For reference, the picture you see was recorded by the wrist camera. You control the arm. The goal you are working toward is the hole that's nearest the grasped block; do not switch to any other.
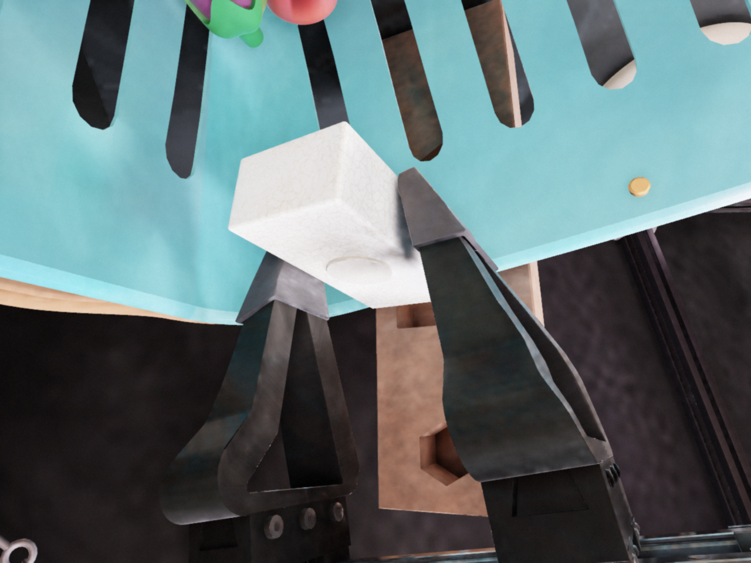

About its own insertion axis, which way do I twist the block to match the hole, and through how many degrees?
Counterclockwise, through 2 degrees.

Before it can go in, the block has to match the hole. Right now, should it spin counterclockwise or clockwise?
counterclockwise

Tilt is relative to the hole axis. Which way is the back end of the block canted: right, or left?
It's canted left.

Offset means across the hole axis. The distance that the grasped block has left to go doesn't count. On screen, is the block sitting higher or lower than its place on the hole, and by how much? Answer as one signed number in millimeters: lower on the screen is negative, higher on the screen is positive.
+3.5 mm

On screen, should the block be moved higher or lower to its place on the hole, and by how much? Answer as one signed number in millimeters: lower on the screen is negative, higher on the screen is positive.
-3.5 mm

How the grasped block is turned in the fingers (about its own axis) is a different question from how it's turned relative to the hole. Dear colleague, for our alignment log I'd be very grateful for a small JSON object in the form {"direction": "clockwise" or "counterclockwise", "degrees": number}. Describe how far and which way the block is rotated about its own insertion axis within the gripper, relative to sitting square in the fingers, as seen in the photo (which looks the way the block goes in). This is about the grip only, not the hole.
{"direction": "clockwise", "degrees": 12}

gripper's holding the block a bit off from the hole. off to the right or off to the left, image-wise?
to the left

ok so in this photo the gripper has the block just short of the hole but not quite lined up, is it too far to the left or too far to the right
too far to the left

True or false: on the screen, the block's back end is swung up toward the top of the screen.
True
